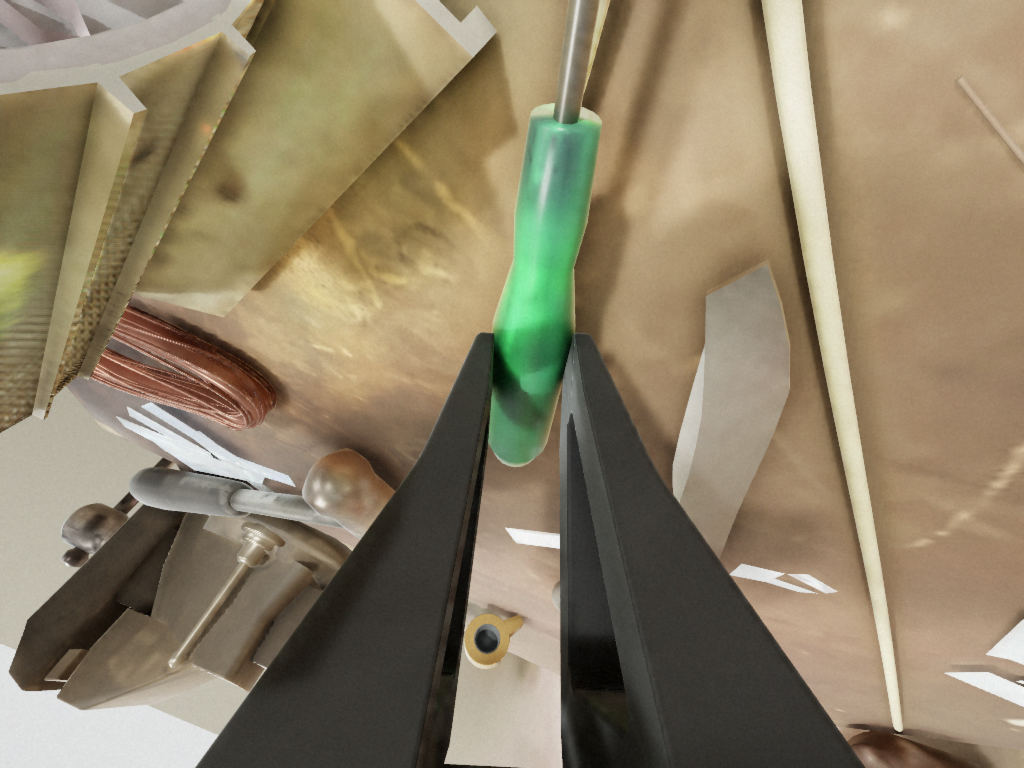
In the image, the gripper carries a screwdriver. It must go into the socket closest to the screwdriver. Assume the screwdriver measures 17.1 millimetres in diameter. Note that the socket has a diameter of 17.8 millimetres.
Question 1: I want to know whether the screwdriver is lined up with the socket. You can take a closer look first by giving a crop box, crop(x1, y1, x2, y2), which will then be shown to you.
crop(200, 130, 730, 660)
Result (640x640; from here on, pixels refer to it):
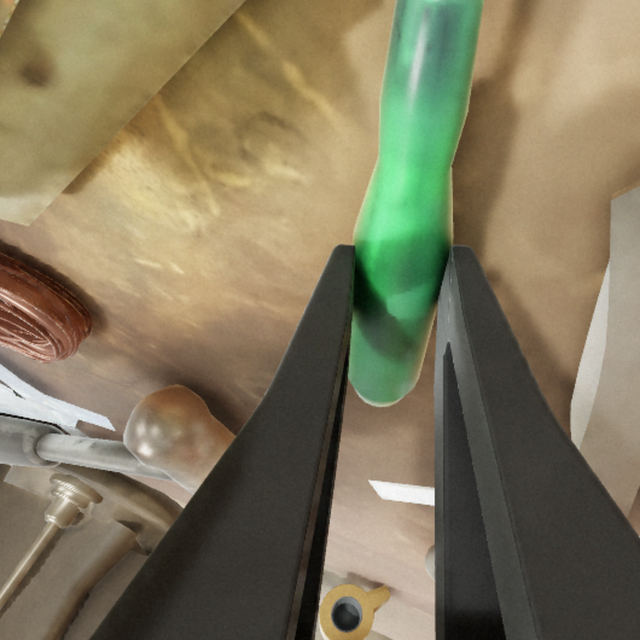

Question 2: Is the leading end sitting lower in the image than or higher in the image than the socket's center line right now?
higher

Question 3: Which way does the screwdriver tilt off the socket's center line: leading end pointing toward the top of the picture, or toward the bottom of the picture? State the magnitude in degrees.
up, 3°
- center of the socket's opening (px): (346, 614)
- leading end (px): (380, 385)
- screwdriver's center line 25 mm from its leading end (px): (389, 328)
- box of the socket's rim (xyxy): [332, 597, 361, 630]
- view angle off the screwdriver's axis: 28°
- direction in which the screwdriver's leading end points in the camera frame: [-0.07, 0.59, 0.80]

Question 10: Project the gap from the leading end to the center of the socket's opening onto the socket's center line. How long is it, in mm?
Unclear when looking along the axis: probably 236 to 275 mm. A look from the side would help.
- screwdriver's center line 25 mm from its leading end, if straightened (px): (391, 323)
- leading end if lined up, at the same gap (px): (391, 412)
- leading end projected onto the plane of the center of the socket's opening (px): (342, 600)
